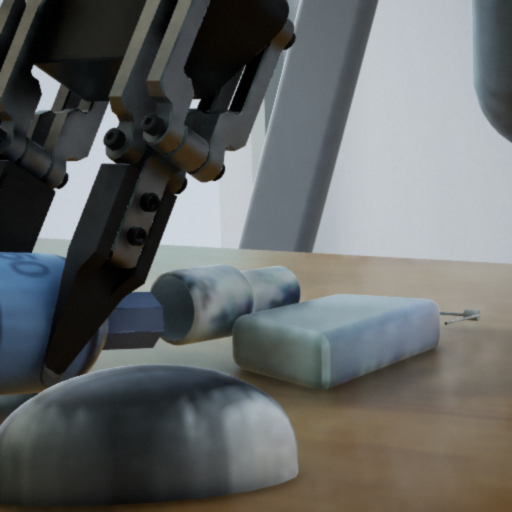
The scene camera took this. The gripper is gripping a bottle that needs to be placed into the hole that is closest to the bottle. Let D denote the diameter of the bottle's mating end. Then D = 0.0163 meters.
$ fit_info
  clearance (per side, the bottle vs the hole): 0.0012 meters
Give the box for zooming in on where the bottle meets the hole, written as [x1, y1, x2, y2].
[0, 170, 280, 450]
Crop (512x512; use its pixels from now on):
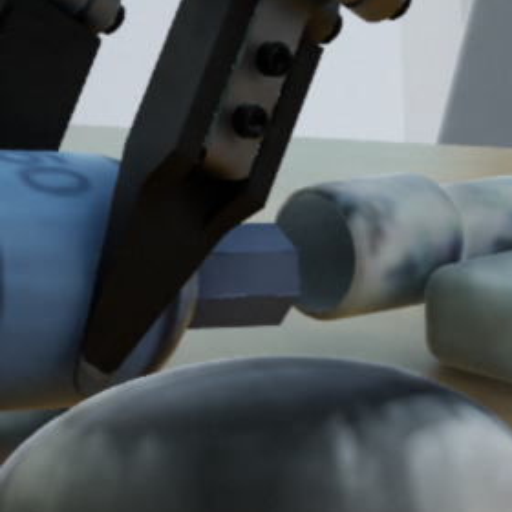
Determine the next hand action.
Swing the bottle's back end 5.7° toward the bottom of the picture, pivoting on its leading end. Move the bottle 2.2 mm toward the top of the picture and 4.3 mm to the near side. Then guide it straight in.
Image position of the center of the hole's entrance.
(313, 253)
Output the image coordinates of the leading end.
(263, 275)
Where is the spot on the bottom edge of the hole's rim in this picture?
(322, 311)
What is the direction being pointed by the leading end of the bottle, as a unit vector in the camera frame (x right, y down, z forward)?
[0.67, 0.01, 0.74]
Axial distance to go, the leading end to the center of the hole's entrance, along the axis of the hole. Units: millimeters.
7.6 mm
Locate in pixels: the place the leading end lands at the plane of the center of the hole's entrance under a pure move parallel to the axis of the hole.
(297, 269)
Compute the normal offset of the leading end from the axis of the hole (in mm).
4.8
